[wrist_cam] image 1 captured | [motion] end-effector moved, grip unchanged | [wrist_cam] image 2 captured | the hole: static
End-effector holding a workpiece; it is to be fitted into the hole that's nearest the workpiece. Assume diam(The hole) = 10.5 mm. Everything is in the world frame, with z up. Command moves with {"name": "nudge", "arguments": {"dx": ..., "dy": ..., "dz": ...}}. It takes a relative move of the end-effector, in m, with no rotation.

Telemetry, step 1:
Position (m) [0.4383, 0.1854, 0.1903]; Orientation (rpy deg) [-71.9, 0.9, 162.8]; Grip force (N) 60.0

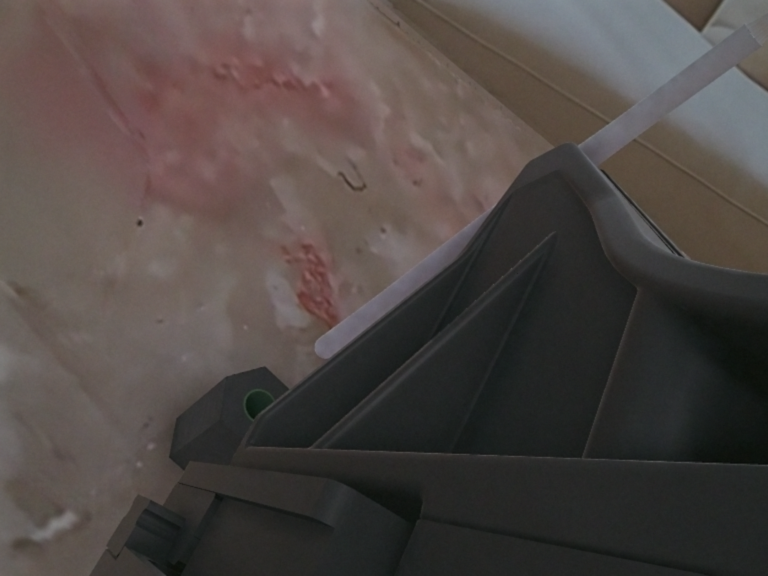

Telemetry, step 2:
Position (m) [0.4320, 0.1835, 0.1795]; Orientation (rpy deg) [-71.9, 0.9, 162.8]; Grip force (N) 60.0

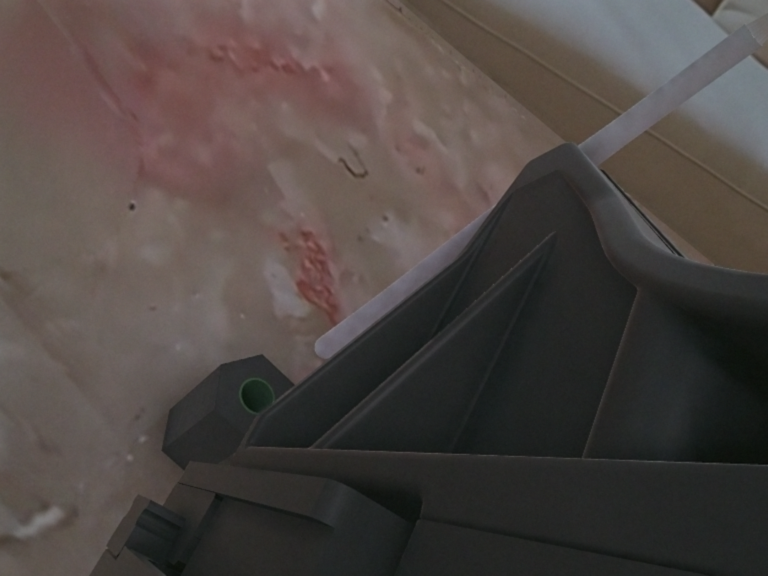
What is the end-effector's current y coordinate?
0.1835 m
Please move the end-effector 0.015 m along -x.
{"name": "nudge", "arguments": {"dx": -0.0150, "dy": 0.0000, "dz": 0.0000}}
